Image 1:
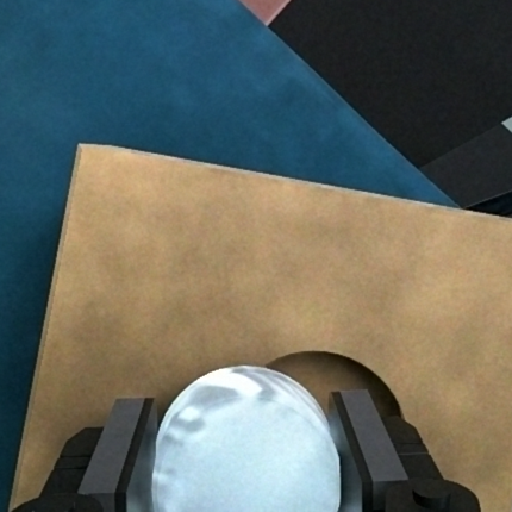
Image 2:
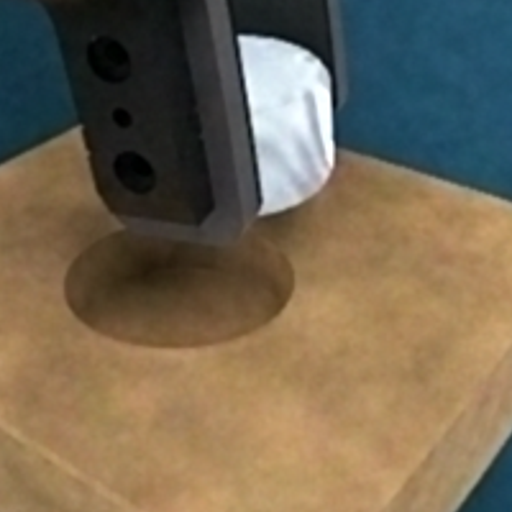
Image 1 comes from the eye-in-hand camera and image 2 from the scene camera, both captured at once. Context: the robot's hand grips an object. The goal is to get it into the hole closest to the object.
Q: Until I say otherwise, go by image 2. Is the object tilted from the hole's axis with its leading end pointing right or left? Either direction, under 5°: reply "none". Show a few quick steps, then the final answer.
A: Leading end at (232, 165)
10 mm back along its center line: (230, 109)
If it were straight, that would be at (231, 107)
The difference has a component of 1.5 px left
At about 6.38 px/mm, that's 1.5 / 6.38 = 0.2 mm
Its back end leans asin(0.2 / 10) = 1° that way, so its leading end points right
Answer: none
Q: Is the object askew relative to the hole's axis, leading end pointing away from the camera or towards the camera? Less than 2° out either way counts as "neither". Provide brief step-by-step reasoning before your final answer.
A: Leading end at (232, 165)
10 mm back along its center line: (230, 109)
If it were straight, that would be at (231, 107)
The difference has a component of 1.5 px towards the camera
At about 2.49 px/mm, that's 1.5 / 2.49 = 0.6 mm
Its back end leans asin(0.6 / 10) = 3° that way, so its leading end points away from the camera
Answer: away
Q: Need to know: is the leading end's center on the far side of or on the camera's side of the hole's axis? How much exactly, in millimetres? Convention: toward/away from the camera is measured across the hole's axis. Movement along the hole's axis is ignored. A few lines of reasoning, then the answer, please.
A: Image 2: leading end at (232, 165), hole at (178, 277)
Image 1: leading end at (244, 453), hole at (314, 444)
Let g be the gap along the axis, d the offset away from image 2's camera, and s the offset to the right in image 2
s ≈ 9.3 mm
In image 2 it looks 17.6 mm out along the axis: 0.84 g + 0.55 d - 0.02 s = 17.6
In image 1 it looks -12.9 mm across the axis (right is positive): -0.91 d - 0.42 s = -12.9
Solving: g = 14.7 mm, d = 9.9 mm
Answer: far side, 9.9 mm
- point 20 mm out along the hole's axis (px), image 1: (317, 484)
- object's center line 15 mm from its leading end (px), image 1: (244, 485)
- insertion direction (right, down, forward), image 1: [0.00, 0.03, 1.00]
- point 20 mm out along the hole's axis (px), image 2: (173, 164)
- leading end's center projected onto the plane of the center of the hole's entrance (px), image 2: (233, 244)
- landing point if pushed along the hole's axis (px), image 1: (249, 426)
